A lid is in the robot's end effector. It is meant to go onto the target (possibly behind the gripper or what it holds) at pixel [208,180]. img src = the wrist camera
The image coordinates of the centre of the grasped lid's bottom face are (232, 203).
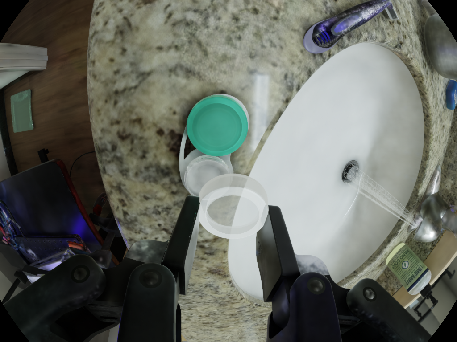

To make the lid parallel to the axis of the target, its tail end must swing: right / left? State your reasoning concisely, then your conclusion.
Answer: Leading end at (232, 203)
10 mm back along its center line: (232, 218)
If it were straight, that would be at (236, 217)
The difference has a component of 4.3 px left
At about 2.44 px/mm, that's 4.3 / 2.44 = 1.8 mm
Its tail end leans asin(1.8 / 10) = 10° that way, so its leading end points right
=> Right
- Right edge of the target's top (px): (231, 176)
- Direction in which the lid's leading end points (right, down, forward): [0.03, -0.47, 0.88]
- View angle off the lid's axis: 38°
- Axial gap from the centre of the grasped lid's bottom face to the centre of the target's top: 24.5 mm
